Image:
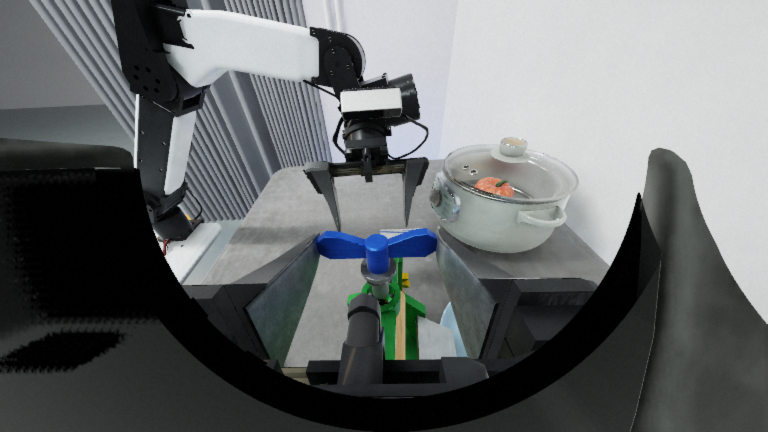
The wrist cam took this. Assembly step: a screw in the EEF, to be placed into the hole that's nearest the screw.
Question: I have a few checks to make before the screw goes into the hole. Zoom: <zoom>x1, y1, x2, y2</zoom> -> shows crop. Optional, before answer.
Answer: <zoom>340, 250, 440, 350</zoom>
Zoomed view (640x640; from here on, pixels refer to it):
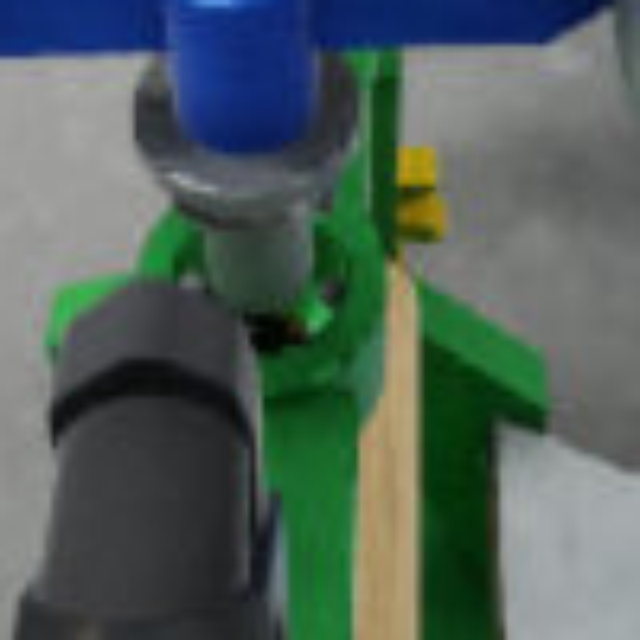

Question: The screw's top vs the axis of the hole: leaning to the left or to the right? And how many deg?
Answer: 0 degrees

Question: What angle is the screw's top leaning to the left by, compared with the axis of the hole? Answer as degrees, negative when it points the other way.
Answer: 0

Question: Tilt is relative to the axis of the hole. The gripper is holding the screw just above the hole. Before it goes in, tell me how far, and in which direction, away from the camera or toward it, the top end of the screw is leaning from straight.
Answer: 2 degrees, away from the camera

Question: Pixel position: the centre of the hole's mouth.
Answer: (261,272)

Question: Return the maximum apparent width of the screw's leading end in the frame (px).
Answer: 103 px

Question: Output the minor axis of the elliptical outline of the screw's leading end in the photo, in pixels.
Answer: 89 px

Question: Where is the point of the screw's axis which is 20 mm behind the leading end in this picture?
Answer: (251,163)

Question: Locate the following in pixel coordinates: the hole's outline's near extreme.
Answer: (267,351)

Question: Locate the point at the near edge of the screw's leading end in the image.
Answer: (264,320)

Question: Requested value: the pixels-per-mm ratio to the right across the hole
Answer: 8.4

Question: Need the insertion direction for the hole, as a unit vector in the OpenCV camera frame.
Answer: [0.03, 0.78, 0.63]

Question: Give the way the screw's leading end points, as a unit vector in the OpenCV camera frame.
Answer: [0.04, 0.80, 0.60]

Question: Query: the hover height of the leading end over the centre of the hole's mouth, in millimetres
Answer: 2.7 mm

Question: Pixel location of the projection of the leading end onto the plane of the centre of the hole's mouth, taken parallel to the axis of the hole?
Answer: (261,287)

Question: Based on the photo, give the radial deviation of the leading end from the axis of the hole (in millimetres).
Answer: 2.0 mm
